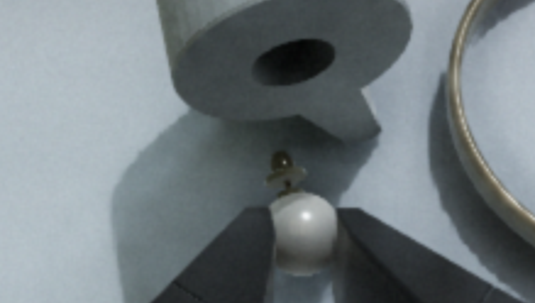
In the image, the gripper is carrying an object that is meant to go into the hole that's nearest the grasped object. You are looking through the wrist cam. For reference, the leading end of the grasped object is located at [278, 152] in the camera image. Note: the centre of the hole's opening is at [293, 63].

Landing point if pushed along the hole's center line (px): [269, 115]
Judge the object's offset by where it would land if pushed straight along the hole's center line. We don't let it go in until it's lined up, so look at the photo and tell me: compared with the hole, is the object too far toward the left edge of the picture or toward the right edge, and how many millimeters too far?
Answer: Toward the left edge, 5.5 mm
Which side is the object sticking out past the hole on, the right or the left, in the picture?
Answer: left
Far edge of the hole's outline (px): [297, 83]
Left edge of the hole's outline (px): [250, 75]
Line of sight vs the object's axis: 71°
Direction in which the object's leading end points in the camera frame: [-0.23, -0.93, 0.30]
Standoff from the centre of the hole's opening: 6.9 mm
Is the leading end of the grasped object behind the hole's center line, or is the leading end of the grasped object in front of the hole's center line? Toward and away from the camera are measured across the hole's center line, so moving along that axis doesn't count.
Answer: Behind
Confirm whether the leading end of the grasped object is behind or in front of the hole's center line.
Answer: Behind
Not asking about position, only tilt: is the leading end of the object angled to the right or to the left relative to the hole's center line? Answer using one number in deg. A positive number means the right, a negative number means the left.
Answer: -1
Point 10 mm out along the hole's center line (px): [309, 124]
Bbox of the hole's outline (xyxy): [250, 38, 335, 86]
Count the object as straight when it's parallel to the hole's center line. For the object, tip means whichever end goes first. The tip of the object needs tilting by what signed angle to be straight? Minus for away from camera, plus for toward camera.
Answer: -3°
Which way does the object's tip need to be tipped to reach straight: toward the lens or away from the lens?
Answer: Away from the lens, by 3°.
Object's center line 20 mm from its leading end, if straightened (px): [307, 270]
